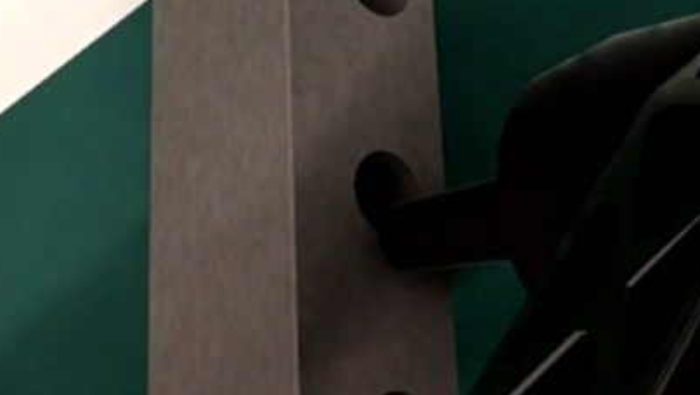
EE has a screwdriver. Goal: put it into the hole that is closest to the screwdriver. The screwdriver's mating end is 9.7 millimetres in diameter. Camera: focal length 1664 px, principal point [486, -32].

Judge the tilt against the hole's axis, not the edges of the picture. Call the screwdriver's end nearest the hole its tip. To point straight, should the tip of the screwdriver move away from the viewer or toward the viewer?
away
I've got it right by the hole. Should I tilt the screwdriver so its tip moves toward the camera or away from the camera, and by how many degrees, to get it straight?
Tip away from the camera, 3°
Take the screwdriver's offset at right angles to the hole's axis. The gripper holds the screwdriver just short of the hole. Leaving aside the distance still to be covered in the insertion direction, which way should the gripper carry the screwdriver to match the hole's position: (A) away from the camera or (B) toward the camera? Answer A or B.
A
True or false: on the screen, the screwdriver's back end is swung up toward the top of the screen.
False
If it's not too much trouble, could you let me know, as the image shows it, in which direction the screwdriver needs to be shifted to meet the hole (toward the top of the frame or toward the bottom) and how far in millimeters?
Toward the top of the frame, 5.4 mm
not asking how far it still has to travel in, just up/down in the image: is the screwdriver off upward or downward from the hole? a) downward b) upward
a
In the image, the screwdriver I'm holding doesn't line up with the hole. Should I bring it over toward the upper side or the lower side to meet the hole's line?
upper
